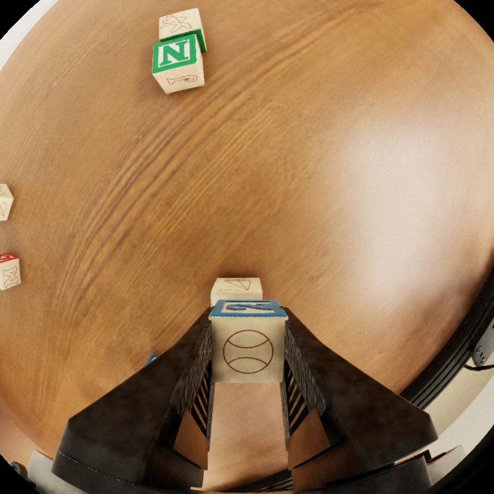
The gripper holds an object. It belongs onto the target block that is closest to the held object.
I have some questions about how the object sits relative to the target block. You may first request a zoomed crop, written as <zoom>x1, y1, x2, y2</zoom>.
<zoom>200, 260, 340, 400</zoom>
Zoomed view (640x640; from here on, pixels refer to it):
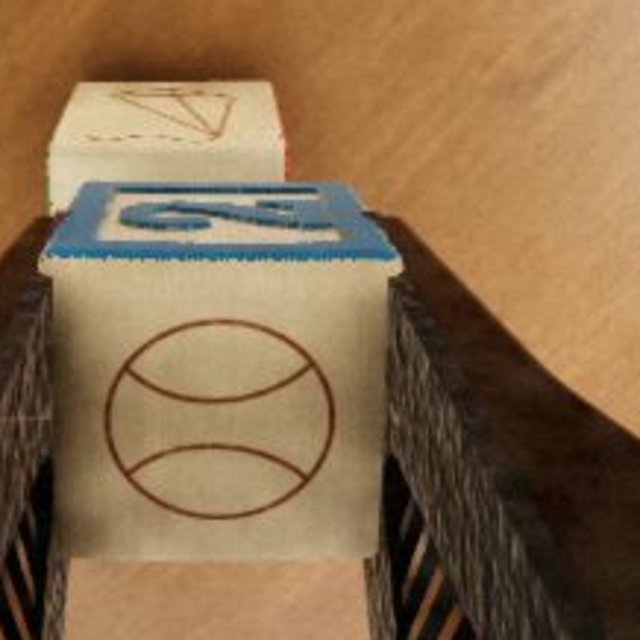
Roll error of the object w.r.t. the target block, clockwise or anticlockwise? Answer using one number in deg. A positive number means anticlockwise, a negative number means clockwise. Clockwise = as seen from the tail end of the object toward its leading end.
-1
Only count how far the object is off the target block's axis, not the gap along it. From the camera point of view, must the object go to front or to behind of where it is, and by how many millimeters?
To behind, 1.6 mm
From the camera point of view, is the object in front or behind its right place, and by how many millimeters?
In front, 1.6 mm
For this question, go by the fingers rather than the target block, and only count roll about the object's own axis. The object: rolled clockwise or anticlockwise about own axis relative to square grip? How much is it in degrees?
0°
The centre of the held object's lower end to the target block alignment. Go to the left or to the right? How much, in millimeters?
5.6 mm left
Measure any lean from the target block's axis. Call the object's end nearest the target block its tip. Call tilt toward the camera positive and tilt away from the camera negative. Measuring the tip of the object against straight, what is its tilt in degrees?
-10°
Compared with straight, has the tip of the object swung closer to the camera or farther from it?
farther
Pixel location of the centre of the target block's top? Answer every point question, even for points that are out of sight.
[168, 260]
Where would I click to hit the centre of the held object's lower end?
[214, 309]
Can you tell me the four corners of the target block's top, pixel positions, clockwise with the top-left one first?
[43, 149], [289, 149], [285, 358], [57, 357]
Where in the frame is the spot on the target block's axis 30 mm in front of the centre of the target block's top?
[158, 392]
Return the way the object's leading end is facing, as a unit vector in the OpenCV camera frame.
[-0.02, 0.03, 1.00]
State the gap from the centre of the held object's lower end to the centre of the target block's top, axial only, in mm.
15.1
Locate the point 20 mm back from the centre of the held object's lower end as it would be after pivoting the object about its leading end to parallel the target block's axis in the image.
[215, 410]
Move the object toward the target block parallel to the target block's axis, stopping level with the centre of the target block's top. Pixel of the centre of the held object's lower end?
[213, 250]
